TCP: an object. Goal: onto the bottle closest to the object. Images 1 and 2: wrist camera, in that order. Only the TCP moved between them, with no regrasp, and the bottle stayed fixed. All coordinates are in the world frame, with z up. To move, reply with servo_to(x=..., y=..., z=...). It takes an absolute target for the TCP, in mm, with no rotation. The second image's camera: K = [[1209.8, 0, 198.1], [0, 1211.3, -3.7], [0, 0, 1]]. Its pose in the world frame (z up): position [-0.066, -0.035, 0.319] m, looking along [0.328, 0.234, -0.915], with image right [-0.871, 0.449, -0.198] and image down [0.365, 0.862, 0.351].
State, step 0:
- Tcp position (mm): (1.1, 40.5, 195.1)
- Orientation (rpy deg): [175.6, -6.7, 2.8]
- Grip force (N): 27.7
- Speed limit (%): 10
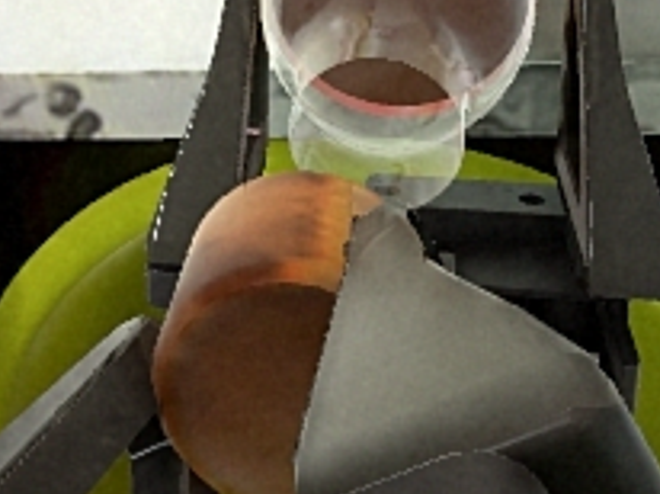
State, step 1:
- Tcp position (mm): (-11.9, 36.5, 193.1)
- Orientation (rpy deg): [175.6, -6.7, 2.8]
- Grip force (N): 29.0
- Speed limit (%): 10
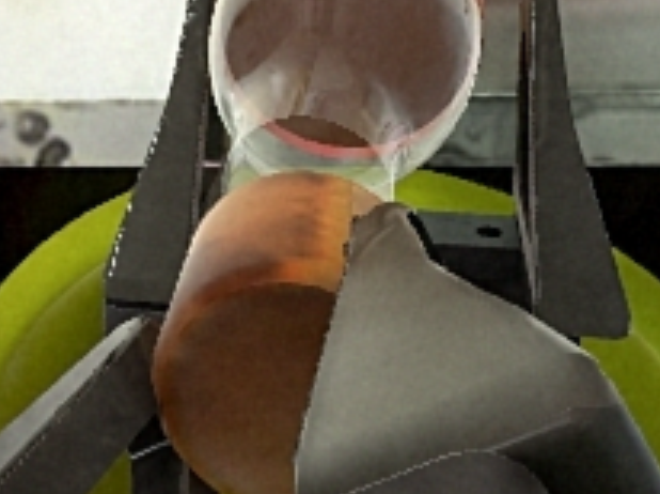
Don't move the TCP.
servo_to(x=-11.9, y=36.5, z=193.1)

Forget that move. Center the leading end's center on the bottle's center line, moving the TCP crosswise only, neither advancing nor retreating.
servo_to(x=-9.8, y=35.3, z=193.1)
